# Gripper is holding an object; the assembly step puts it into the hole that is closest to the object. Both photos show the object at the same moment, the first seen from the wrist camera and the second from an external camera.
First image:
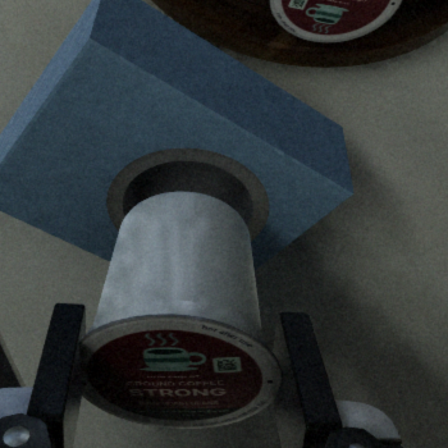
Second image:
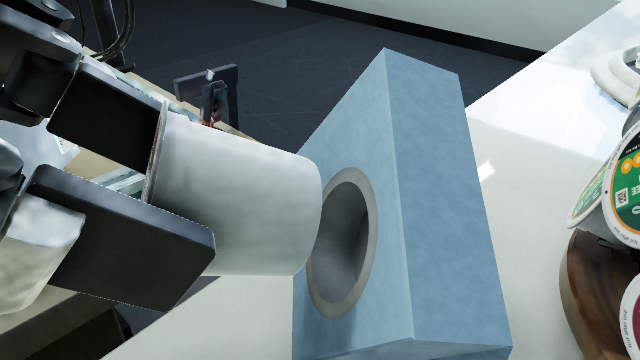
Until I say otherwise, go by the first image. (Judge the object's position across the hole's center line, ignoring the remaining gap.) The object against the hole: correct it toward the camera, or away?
away
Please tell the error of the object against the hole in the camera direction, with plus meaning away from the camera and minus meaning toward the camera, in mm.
-6 mm
